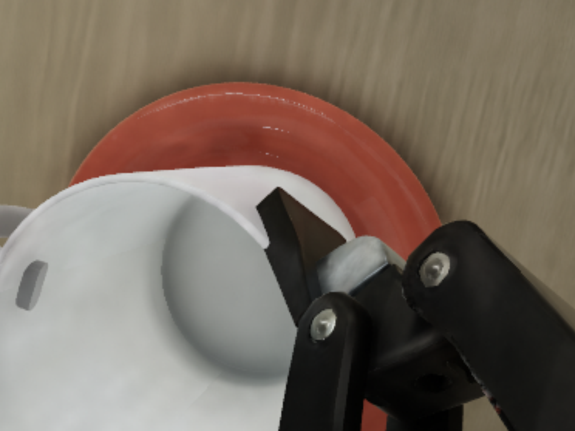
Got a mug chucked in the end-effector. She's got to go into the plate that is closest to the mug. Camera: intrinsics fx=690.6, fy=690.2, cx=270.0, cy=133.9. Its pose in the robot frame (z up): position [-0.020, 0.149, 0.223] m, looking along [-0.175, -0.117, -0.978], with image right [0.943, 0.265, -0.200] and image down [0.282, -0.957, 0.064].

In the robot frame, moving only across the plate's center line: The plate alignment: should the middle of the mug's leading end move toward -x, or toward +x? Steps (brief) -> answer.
Move to the right ≈ -9.6 mm, along [0.96, 0.27, 0.00]
Move toward the bottom of the picture ≈ 10.9 mm, along [0.27, -0.96, 0.00]
x: -9.6 × 0.96 + 10.9 × 0.27 = -6.3 mm
Answer: -x

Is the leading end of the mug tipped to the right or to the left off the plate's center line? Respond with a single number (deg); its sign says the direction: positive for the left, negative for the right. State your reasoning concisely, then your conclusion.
Leading end at x=260, y=270
50 mm back along its center line: x=201, y=315
If it were straight, that would be at x=215, y=324
The difference has a component of 14.2 px to the left
At about 4.03 px/mm, that's 14.2 / 4.03 = 3.5 mm
Its back end leans asin(3.5 / 50) = 4° that way, so its leading end points to the right
Answer: -4

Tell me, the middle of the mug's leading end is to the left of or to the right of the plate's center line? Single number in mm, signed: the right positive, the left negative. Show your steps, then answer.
Leading end at x=260, y=270, plate at x=234, y=298
Gap along the axis ≈ 5.3 mm
Pushed straight in, it lands at x=264, y=266
Its miss has a component of 29.5 px to the right
Scale that way ≈ 3.06 px/mm
Offset = 29.5 / 3.06 = 9.6 mm
Answer: +9.6

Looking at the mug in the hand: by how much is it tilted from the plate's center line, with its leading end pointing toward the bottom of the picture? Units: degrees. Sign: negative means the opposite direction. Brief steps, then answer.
Leading end at x=260, y=270
50 mm back along its center line: x=201, y=315
If it were straight, that would be at x=215, y=324
The difference has a component of 7.0 px toward the top of the picture
At about 4.09 px/mm, that's 7.0 / 4.09 = 1.7 mm
Its back end leans asin(1.7 / 50) = 2° that way, so its leading end points toward the bottom of the picture
Answer: +2

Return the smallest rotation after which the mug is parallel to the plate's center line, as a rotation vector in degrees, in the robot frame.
[1, 4, 0]

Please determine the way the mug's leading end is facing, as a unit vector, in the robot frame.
[0.08, -0.01, -1.00]

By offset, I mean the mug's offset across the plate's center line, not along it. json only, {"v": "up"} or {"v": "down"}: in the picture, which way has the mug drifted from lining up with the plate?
{"v": "up"}

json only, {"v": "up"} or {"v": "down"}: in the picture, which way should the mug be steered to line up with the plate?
{"v": "down"}

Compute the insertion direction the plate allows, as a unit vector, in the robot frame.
[0.00, 0.00, -1.00]

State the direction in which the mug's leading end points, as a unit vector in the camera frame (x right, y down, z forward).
[0.27, -0.03, 0.96]
